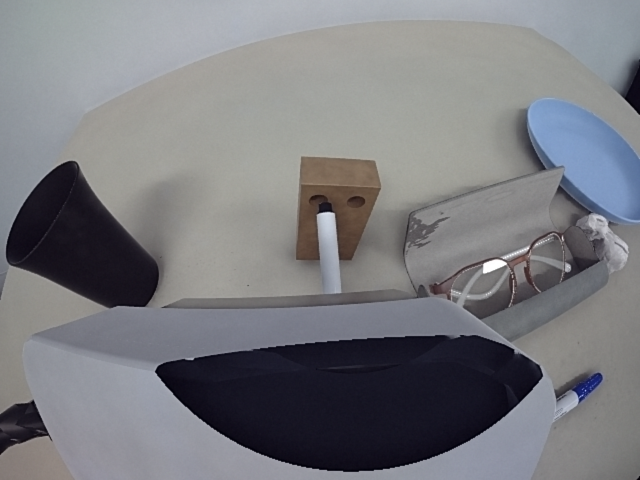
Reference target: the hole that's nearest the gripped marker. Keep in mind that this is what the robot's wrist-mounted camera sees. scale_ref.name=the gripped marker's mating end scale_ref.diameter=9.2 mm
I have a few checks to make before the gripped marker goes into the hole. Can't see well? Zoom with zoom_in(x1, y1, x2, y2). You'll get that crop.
zoom_in(280, 190, 400, 310)
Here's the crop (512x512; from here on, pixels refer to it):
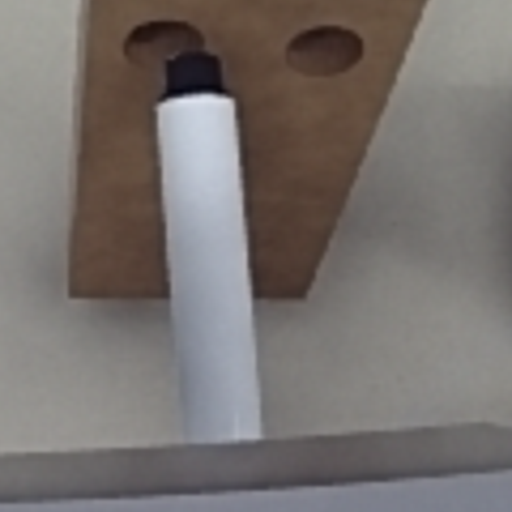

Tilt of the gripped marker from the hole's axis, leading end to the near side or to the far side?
Near side

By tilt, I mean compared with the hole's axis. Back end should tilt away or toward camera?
toward

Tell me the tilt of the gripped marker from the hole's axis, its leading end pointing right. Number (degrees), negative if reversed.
-1

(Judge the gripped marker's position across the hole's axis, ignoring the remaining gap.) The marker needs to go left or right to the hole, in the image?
Left

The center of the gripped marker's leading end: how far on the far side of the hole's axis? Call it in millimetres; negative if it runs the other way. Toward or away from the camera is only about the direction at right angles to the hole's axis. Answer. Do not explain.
-2.0

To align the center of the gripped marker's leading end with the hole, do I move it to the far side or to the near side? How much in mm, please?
Far side, 2.0 mm
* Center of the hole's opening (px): (163, 46)
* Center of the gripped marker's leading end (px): (191, 59)
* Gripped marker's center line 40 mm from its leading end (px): (218, 392)
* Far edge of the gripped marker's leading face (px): (191, 68)
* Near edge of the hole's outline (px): (161, 20)
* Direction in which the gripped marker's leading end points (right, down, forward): [-0.08, -0.98, 0.17]
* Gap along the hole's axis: 3.9 mm
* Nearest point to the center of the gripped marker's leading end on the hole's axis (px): (165, 71)
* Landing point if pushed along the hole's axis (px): (189, 34)
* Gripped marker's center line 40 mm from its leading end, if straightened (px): (212, 362)
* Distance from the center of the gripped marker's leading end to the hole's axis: 3.8 mm
